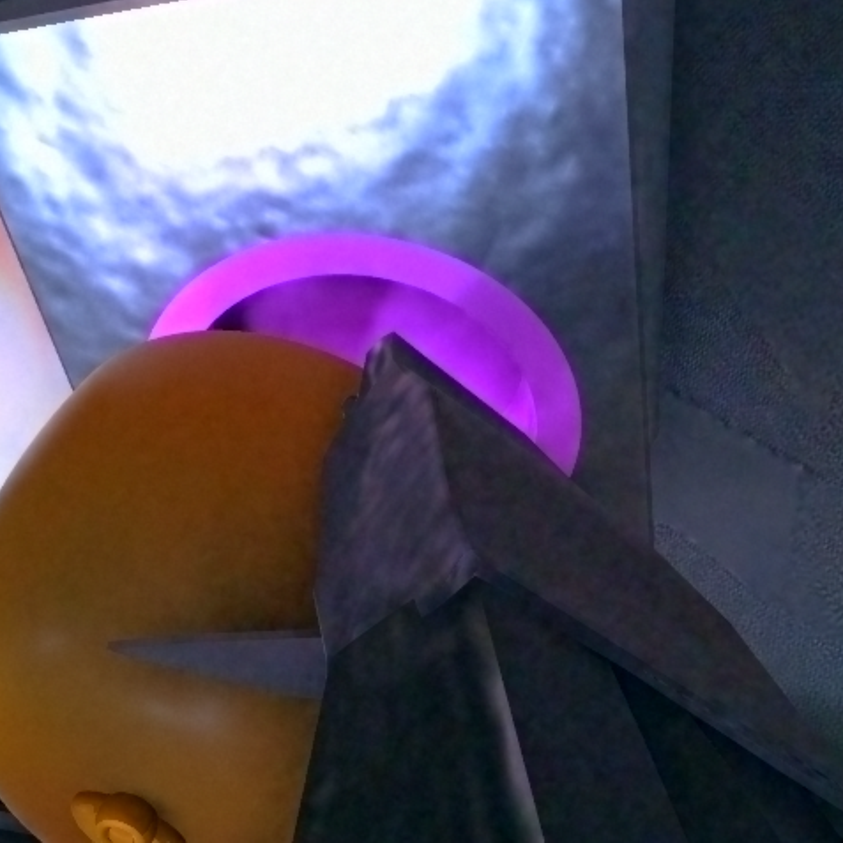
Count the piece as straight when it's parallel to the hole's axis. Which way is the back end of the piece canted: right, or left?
It's canted left.
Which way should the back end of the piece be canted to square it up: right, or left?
It should be canted right.
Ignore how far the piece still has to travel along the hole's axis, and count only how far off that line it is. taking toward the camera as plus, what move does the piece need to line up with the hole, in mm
-11.6 mm
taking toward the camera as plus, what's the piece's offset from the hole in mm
+11.6 mm
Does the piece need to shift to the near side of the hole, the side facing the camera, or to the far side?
far
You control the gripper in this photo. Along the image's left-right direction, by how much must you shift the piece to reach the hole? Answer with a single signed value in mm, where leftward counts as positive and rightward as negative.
-7.7 mm
